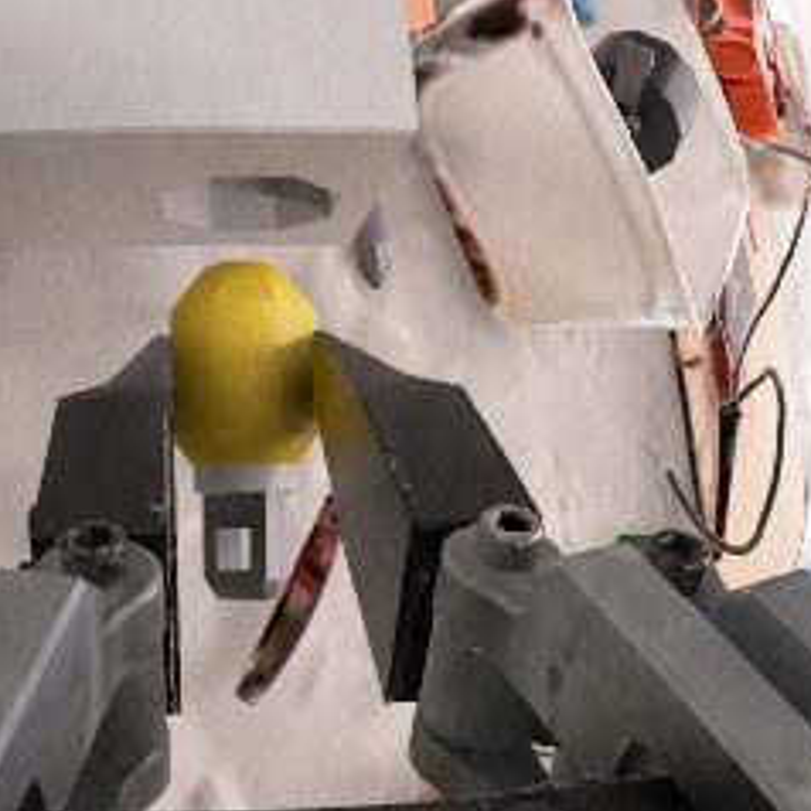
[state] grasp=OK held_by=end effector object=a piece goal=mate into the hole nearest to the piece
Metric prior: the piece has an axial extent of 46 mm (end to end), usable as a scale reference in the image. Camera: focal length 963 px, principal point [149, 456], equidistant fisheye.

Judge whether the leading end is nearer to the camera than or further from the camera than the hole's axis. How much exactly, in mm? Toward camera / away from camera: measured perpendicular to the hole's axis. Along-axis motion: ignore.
1.5 mm nearer
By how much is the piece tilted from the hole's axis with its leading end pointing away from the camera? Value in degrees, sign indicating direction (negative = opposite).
+1
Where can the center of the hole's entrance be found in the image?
[249, 205]
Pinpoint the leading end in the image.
[240, 269]
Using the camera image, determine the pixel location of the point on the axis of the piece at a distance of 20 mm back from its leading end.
[243, 408]
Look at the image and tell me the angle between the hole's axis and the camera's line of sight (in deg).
72
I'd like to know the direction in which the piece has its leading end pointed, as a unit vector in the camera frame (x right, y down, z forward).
[-0.01, -1.00, 0.07]
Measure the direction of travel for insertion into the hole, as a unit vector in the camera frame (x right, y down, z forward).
[-0.01, -1.00, 0.06]
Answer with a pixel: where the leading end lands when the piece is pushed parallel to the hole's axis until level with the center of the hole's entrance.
[238, 202]
